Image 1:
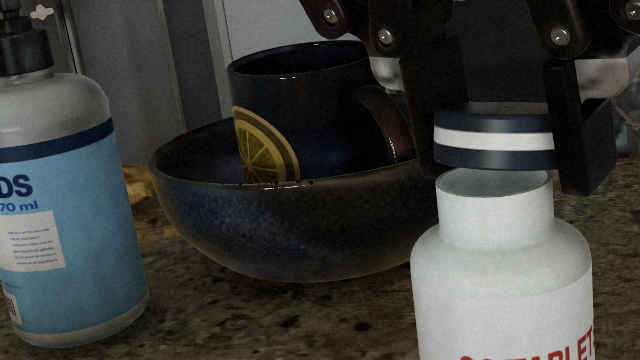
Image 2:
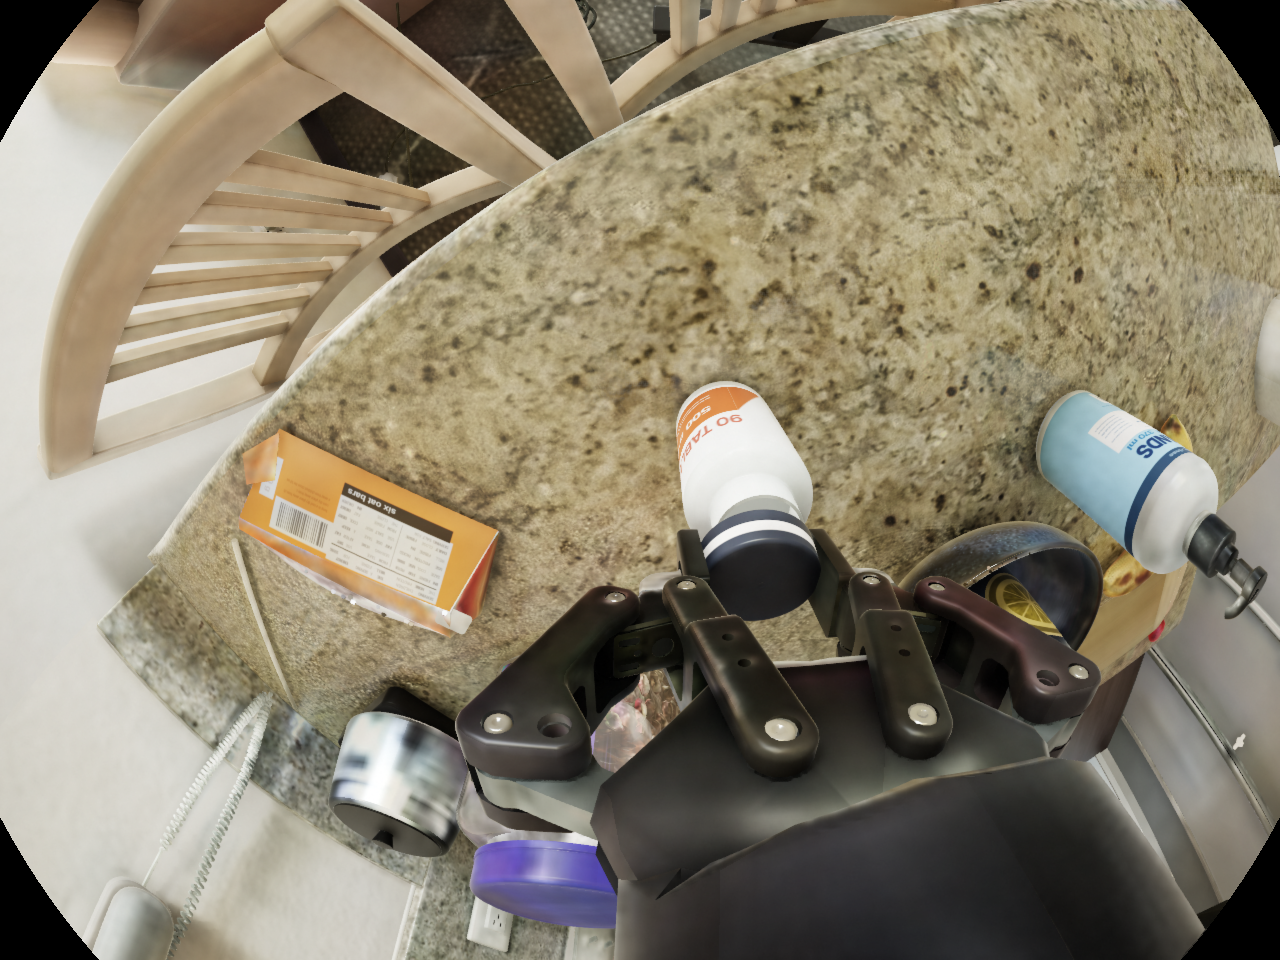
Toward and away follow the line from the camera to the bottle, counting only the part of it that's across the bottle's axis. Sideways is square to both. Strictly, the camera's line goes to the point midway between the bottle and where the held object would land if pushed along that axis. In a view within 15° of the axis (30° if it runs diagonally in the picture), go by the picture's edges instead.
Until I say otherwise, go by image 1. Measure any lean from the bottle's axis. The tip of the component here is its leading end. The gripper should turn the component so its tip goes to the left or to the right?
So the tip goes to the right.

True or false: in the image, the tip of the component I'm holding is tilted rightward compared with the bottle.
False

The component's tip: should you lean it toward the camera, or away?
away

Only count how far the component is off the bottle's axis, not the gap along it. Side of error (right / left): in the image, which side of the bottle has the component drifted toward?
Right

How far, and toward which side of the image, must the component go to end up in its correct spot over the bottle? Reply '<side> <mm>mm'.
left 4mm

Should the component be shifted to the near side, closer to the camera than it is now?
Yes
